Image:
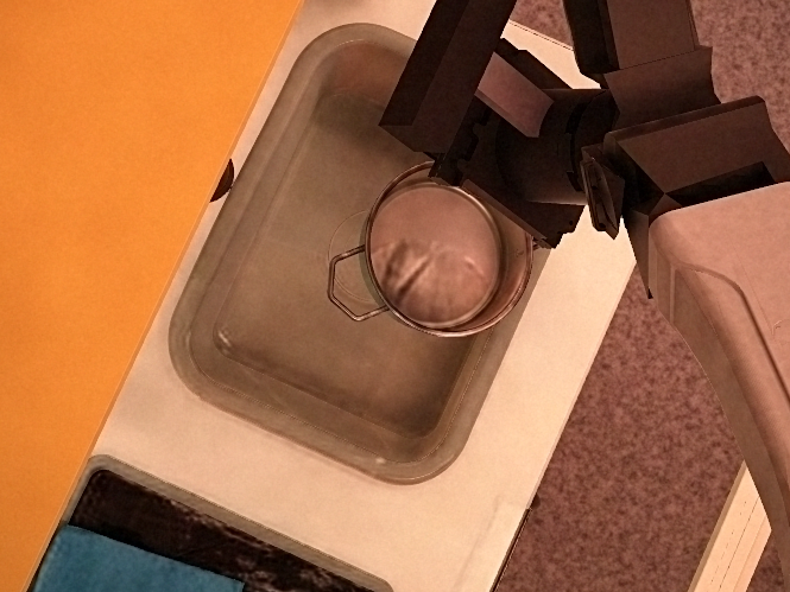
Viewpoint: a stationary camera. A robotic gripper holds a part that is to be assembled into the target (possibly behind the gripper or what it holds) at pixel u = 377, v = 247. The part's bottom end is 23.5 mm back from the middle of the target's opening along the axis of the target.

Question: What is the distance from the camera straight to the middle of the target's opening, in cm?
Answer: 101.8 cm
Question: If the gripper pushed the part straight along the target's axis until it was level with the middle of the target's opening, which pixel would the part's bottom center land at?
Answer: (430, 261)
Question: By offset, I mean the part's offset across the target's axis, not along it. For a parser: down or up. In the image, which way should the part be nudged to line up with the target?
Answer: up
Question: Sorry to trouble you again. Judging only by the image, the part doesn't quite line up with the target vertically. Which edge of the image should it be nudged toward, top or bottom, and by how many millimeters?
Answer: Top, 8.6 mm
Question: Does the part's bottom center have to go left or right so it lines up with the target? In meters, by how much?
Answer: 0.0308 m left
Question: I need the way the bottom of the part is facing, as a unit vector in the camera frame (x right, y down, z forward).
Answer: [-0.31, 0.08, 0.95]
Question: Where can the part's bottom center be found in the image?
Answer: (432, 255)
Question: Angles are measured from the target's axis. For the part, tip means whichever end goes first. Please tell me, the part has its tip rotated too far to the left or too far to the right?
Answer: Too far to the left.
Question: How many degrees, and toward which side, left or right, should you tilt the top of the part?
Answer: 17 degrees, left
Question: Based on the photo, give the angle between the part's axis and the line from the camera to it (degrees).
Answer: 21
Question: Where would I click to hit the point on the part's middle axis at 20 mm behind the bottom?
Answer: (444, 250)
